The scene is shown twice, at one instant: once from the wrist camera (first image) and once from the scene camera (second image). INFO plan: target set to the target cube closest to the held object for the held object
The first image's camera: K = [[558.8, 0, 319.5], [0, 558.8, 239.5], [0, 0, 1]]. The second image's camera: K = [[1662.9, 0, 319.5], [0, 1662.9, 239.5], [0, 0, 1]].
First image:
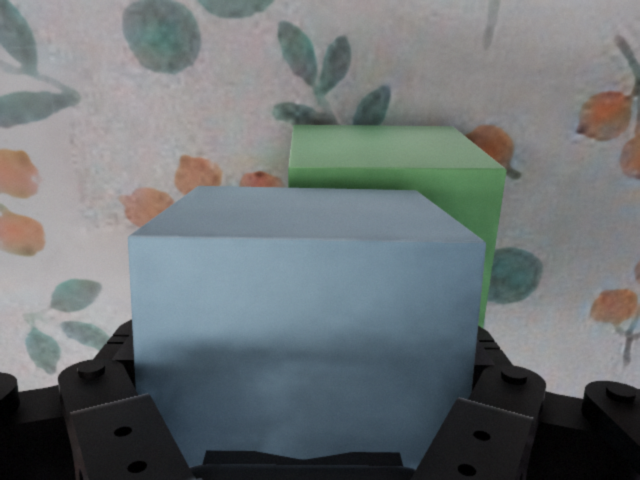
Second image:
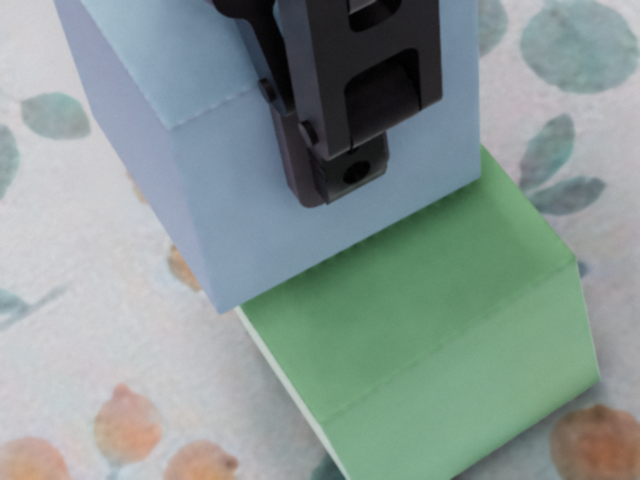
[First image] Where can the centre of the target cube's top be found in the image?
(390, 268)
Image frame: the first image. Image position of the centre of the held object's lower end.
(305, 293)
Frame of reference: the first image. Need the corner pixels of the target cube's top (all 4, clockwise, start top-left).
(286, 165), (508, 168), (480, 357), (287, 356)
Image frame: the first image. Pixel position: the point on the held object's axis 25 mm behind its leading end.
(305, 322)
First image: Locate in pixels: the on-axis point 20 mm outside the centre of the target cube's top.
(400, 295)
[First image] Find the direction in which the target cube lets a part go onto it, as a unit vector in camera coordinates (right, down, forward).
[-0.02, -0.37, 0.93]
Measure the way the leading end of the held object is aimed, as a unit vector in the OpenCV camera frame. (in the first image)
[-0.02, -0.24, 0.97]
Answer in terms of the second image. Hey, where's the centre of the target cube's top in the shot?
(368, 232)
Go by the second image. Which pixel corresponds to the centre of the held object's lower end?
(281, 146)
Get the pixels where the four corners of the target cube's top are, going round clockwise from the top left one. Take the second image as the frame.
(174, 210), (414, 59), (578, 256), (317, 426)
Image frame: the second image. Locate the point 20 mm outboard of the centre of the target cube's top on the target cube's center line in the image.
(351, 189)
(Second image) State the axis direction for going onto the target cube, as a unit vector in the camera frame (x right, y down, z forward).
[0.22, 0.48, 0.85]
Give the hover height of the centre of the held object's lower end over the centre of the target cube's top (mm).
7.9
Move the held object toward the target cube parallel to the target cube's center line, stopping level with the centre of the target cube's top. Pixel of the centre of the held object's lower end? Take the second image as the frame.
(289, 163)
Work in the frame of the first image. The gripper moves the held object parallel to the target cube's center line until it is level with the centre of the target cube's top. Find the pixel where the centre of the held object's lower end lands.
(305, 282)
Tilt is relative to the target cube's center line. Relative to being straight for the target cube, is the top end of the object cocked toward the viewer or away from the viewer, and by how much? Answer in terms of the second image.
Away from the viewer, 1.9°
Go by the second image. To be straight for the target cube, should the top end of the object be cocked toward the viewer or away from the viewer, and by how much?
Toward the viewer, 1.9°
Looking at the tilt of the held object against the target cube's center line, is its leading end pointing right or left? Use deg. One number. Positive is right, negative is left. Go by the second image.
-7.8
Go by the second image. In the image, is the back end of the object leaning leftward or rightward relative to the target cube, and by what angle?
Rightward, 7.8°
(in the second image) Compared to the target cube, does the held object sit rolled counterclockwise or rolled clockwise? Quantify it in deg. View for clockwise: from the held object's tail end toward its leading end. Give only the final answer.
0.6 deg clockwise
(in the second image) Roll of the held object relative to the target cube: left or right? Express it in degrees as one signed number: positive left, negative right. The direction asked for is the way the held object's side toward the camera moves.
+0.6
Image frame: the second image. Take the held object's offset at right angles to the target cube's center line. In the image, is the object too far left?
Yes
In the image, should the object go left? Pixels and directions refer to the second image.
No
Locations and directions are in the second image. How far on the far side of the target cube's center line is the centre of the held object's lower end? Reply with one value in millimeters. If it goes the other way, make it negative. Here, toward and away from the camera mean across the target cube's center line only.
+27.3
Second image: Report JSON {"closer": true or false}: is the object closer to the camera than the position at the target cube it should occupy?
{"closer": false}
